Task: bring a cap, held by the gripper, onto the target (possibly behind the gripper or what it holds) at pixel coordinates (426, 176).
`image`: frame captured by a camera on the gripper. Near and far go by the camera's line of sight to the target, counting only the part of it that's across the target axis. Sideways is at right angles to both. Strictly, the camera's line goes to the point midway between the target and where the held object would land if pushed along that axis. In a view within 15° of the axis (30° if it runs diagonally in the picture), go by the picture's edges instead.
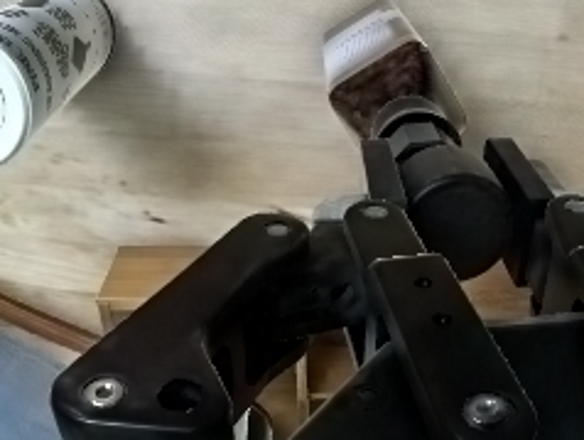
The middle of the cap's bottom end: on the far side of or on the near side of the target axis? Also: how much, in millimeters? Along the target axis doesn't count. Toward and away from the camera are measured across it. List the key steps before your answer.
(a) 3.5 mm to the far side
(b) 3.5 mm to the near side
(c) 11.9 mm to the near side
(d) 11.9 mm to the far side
Leading end at (442, 196), target at (426, 176)
Gap along the axis ≈ 19.7 mm
Pushed straight on, it lands at (428, 163)
Its miss has a component of 11.6 px to the near side
Scale that way ≈ 3.32 px/mm
Offset = 11.6 / 3.32 = 3.5 mm
So: b
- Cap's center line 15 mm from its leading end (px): (454, 225)
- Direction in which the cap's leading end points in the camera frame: [0.00, -0.37, 0.93]
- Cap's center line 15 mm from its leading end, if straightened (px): (455, 226)
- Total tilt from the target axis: 0°
